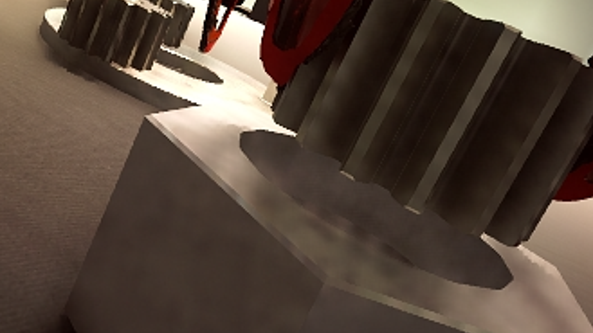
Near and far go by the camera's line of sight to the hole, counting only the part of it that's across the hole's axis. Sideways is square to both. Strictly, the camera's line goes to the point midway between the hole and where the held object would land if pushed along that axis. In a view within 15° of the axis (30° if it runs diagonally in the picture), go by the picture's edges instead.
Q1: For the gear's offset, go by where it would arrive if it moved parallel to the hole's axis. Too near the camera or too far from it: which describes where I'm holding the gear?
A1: Too far from it.

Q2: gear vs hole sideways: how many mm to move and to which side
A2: 0.9 mm, left

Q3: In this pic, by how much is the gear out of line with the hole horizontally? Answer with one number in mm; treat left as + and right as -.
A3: -0.9 mm
